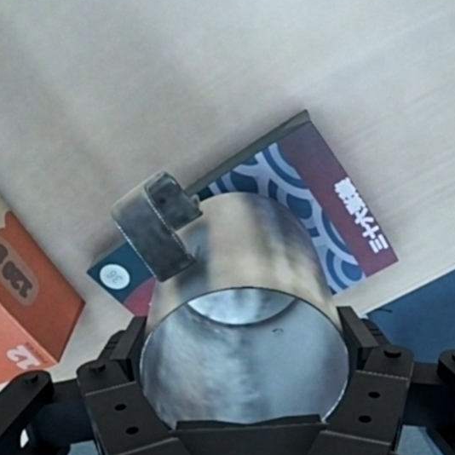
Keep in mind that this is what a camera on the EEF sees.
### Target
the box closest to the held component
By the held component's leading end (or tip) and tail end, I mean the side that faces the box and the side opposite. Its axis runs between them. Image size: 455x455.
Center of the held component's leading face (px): (239, 264)
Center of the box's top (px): (241, 265)
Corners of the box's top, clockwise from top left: (84, 272), (314, 116), (399, 262), (192, 366)
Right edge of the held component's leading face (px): (313, 263)
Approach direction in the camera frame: [0.01, -0.65, 0.76]
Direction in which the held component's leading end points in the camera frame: [0.00, -0.50, 0.87]
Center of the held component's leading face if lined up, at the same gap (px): (241, 296)
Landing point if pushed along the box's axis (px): (239, 235)
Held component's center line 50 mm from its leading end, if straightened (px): (240, 344)
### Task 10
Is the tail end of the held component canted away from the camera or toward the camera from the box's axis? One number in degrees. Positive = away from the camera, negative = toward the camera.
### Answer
-11
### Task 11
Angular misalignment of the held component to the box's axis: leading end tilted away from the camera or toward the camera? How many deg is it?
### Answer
Away, 11°
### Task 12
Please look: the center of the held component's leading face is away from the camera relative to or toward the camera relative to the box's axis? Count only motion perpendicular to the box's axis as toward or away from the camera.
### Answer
Toward
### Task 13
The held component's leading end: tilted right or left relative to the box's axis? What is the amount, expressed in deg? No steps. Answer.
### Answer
Left, 1°
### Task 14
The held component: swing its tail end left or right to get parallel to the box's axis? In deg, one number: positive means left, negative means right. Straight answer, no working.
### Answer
1
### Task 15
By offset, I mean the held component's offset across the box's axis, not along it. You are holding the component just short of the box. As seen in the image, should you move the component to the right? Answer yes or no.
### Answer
Yes
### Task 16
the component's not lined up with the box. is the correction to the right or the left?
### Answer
to the right
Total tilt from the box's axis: 11°
